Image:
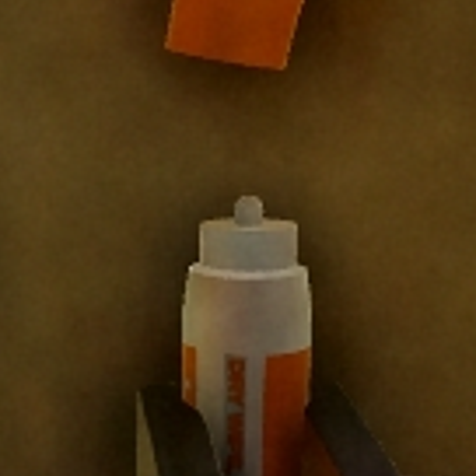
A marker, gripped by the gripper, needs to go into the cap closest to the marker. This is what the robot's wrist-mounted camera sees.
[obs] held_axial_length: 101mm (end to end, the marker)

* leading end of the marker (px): (249, 195)
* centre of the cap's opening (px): (224, 57)
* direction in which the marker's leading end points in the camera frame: [-0.03, -0.98, -0.22]
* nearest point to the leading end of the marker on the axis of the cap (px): (196, 187)
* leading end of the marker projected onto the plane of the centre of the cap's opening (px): (278, 66)
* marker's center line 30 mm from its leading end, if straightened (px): (201, 401)
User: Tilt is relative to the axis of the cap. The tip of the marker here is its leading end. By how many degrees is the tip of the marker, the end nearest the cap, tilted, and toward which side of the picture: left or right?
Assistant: 11° to the left
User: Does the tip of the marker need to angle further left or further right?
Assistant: Further right
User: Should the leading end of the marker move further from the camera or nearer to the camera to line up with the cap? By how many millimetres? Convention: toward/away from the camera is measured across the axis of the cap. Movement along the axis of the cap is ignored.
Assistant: Hard to tell from this view: somewhere between 9.0 mm nearer and 20.0 mm further. I'd look again from closer, or from another side.
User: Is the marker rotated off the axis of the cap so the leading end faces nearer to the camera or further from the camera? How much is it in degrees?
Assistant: further, 3°
